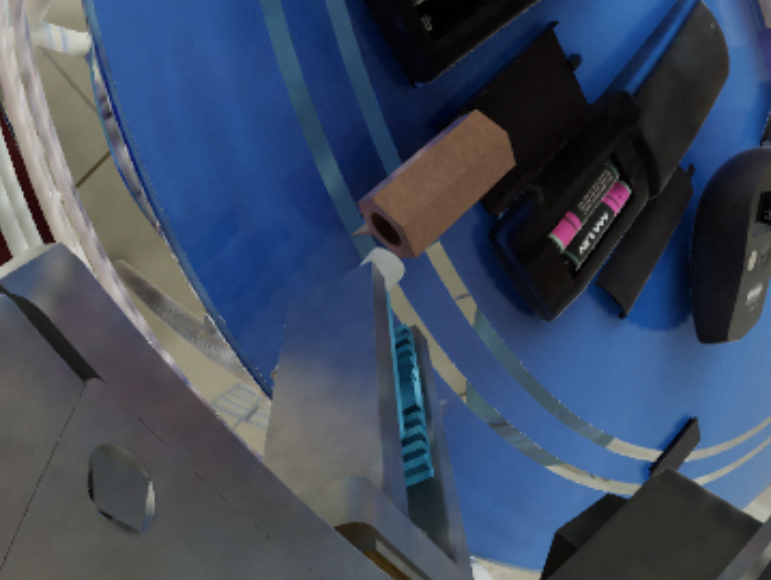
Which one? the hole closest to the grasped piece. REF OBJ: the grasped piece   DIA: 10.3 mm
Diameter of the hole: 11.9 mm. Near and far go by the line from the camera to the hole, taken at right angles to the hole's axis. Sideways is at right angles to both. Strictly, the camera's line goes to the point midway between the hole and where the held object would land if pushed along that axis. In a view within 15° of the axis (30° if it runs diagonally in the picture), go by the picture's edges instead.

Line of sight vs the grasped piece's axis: 60°

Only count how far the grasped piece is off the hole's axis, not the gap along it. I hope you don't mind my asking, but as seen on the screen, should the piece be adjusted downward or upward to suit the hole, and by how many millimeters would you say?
Upward, 6.7 mm
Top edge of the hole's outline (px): (371, 213)
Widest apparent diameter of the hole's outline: 44 px
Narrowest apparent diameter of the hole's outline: 15 px
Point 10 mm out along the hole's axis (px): (358, 253)
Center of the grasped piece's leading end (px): (390, 258)

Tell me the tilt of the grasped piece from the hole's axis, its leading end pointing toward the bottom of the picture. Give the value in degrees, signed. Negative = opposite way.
-8
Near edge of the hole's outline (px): (391, 224)

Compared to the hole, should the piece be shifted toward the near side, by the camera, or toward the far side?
Toward the far side, 4.7 mm.

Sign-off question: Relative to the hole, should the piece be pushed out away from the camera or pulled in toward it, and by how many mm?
Out away from the camera, 4.7 mm
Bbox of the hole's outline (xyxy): [370, 212, 401, 246]

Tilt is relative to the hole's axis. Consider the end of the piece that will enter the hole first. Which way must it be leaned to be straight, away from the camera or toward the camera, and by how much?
Toward the camera, 13°

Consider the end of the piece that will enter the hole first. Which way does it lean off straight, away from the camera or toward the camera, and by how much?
Away from the camera, 13°
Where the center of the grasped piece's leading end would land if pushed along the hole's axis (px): (406, 244)
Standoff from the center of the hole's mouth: 0.59 cm
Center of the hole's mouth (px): (385, 229)
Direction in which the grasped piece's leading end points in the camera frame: [0.52, -0.58, 0.63]
